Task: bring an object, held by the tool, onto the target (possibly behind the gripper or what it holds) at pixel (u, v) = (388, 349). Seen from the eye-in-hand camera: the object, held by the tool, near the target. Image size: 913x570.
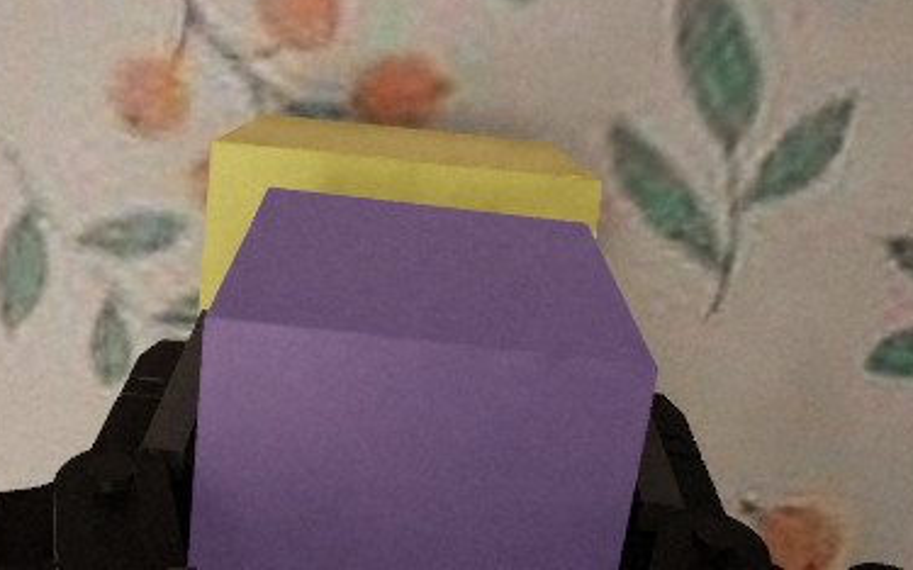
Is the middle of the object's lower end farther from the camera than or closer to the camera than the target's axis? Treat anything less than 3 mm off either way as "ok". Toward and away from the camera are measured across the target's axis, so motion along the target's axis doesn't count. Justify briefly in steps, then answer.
Leading end at [409, 351], target at [388, 349]
Gap along the axis ≈ 20.2 mm
Pushed straight on, it lands at [408, 318]
Its miss has a component of 31.3 px closer to the camera
Scale that way ≈ 5.37 px/mm
Offset = 31.3 / 5.37 = 5.8 mm
Answer: Closer
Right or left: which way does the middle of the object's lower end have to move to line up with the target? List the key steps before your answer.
Leading end at [409, 351], target at [388, 349]
Gap along the axis ≈ 20.2 mm
Pushed straight on, it lands at [408, 318]
Its miss has a component of 20.3 px right
Scale that way ≈ 5.52 px/mm
Offset = 20.3 / 5.52 = 3.7 mm
Answer: Left
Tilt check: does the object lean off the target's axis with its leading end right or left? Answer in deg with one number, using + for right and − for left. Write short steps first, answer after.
Leading end at [409, 351]
50 mm back along its center line: [406, 540]
If it were straight, that would be at [414, 479]
The difference has a component of 8.4 px left
At about 8.71 px/mm, that's 8.4 / 8.71 = 1.0 mm
Its tail end leans asin(1.0 / 50) = 1° that way, so its leading end points right
Answer: 1
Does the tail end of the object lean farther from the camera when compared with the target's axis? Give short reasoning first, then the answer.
Leading end at [409, 351]
50 mm back along its center line: [406, 540]
If it were straight, that would be at [414, 479]
The difference has a component of 62.6 px farther from the camera
At about 8.28 px/mm, that's 62.6 / 8.28 = 7.6 mm
Its tail end leans asin(7.6 / 50) = 9° that way, so its leading end points closer to the camera
Answer: Yes
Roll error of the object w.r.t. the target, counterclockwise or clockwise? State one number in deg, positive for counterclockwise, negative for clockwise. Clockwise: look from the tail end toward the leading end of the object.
-1
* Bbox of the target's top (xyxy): [180, 138, 605, 550]
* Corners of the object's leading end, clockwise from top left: [267, 185], [588, 222], [540, 503], [244, 470]
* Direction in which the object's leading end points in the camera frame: [0.02, -0.28, 0.96]
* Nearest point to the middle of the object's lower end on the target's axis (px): [387, 386]
